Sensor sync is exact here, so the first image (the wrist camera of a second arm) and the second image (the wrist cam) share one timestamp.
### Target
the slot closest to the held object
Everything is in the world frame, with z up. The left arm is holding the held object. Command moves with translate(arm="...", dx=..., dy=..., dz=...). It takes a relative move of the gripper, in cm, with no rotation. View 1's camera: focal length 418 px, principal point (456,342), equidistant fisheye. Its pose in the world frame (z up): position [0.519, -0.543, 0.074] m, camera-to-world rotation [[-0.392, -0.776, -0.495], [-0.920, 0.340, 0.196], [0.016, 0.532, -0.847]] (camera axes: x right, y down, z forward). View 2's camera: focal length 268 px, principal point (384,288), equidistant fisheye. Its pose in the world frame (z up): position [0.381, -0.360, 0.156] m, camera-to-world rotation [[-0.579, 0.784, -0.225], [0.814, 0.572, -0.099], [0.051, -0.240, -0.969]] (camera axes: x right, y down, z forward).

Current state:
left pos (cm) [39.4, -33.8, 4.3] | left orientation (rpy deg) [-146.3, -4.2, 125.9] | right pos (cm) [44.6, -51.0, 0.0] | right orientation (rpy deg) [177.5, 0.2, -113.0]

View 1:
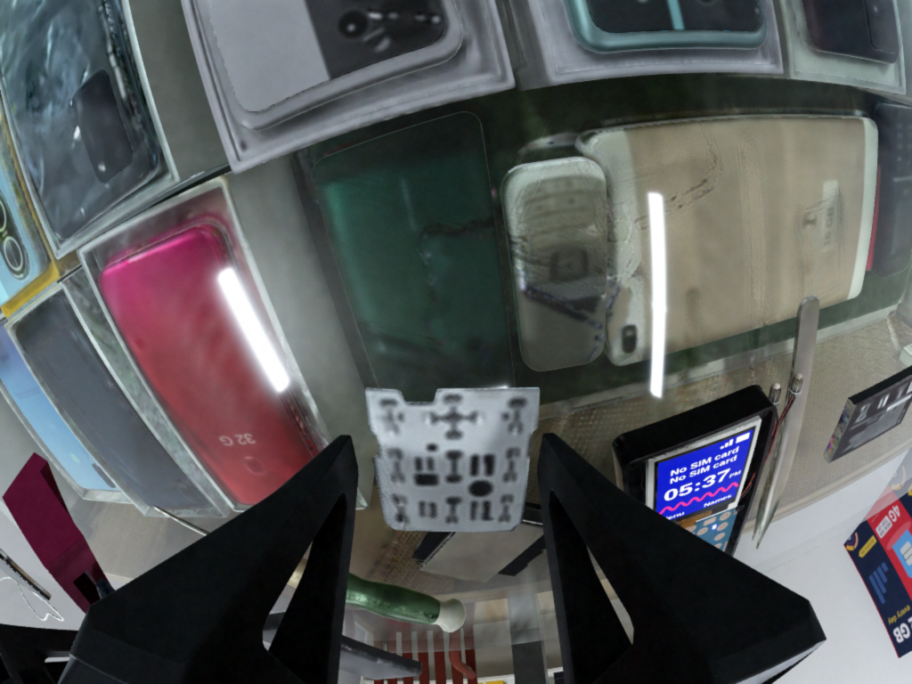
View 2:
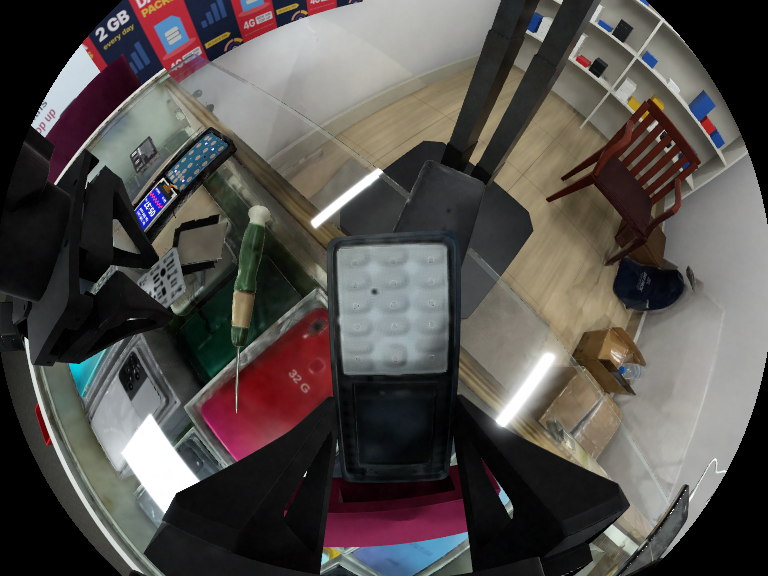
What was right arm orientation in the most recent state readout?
[177.5, 0.2, -113.0]
